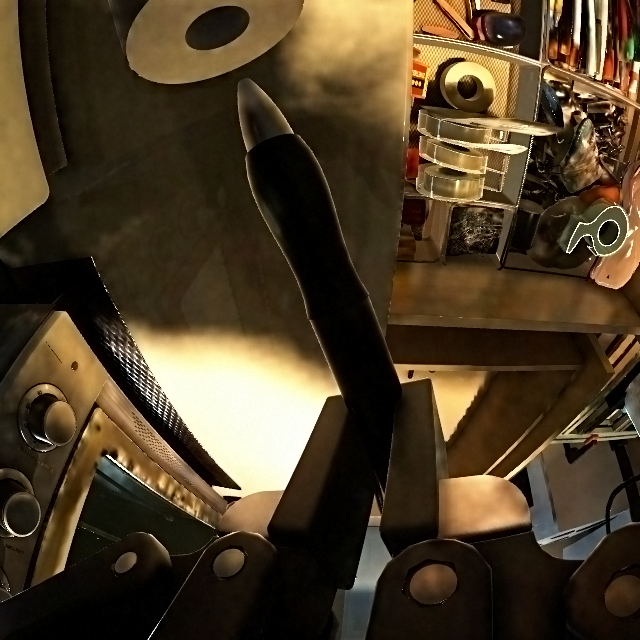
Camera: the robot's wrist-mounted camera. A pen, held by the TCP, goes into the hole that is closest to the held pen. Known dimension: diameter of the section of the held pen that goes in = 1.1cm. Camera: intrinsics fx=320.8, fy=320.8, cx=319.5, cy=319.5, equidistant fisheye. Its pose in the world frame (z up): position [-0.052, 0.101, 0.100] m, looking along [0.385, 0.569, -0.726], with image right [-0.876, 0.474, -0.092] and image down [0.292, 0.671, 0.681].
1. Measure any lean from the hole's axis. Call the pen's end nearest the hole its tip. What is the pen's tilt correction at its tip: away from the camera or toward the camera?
The tip needs 3° toward the camera.
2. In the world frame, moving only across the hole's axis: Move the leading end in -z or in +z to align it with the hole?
+z
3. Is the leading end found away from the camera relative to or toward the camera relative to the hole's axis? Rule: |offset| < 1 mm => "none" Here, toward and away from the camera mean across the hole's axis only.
Away
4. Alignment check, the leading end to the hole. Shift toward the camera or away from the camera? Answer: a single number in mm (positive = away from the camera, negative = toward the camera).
-2.2
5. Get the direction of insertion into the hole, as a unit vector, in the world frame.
[0.00, -0.92, -0.38]
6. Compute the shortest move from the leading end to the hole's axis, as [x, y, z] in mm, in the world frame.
[-0.7, -0.8, 2.0]
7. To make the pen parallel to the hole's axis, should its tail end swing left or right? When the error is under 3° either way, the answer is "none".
none
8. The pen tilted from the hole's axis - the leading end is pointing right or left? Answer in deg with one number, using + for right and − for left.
2
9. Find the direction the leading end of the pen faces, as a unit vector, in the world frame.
[-0.02, -0.90, -0.44]
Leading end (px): (243, 81)
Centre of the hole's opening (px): (217, 28)
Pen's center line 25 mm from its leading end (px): (289, 188)
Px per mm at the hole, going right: 5.0
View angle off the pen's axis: 57°
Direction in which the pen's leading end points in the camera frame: [-0.37, -0.91, -0.20]
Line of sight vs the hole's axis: 49°
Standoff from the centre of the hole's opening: 14.4 mm
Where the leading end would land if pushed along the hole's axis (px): (220, 34)
